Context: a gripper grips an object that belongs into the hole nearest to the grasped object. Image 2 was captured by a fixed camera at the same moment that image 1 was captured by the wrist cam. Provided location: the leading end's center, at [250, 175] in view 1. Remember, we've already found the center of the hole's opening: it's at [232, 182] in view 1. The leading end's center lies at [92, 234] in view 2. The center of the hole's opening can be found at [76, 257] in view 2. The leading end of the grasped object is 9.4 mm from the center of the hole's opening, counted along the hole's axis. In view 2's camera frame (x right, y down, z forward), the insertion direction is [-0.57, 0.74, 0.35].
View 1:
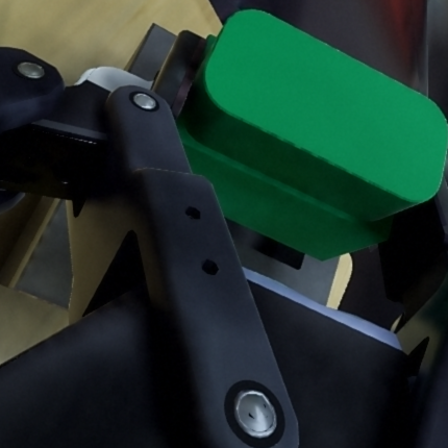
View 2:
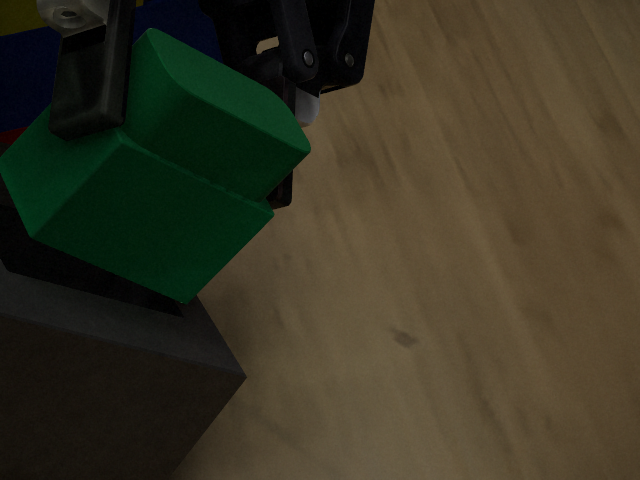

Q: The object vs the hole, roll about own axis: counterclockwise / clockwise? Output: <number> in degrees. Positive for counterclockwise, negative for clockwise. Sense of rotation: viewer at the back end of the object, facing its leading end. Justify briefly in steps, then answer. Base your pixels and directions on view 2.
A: Across its leading end, its midline runs from [11, 199] to [168, 268]
Matched to the hole, that would run from [12, 200] to [168, 267]
So it's rolled about 1° clockwise
Final answer: -1
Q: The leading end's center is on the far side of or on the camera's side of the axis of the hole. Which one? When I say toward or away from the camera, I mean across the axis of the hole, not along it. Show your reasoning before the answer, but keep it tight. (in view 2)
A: View 2: leading end at [92, 234], hole at [76, 257]
View 1: leading end at [250, 175], hole at [232, 182]
Let g be the gap along the axis, d the offset away from view 2's camera, and s the offset to the right in view 2
s ≈ -0.1 mm
In view 2 it looks 7.6 mm out along the axis: 0.91 g + 0.41 d = 7.6
In view 1 it looks 5.9 mm out along the axis: 0.41 g - 0.91 d - 0.02 s = 5.9
Solving: g = 9.4 mm, d = -2.3 mm
Final answer: camera's side
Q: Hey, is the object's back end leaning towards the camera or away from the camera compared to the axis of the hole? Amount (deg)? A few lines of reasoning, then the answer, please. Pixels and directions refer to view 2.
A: If it were straight, the object would be seen about 67° from end-on
It's seen about 68° from end-on
Its back end leans 68 - 67 = 1° away from the camera, so its leading end points towards the camera
Final answer: away, 1 degree
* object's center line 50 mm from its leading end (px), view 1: [319, 117]
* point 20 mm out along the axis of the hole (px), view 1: [257, 171]
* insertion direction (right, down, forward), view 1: [-0.42, 0.27, 0.86]
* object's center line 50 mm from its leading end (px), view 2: [211, 111]
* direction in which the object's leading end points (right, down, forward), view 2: [-0.67, 0.67, 0.31]
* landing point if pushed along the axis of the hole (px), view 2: [74, 259]
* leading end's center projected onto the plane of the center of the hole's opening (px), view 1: [238, 180]
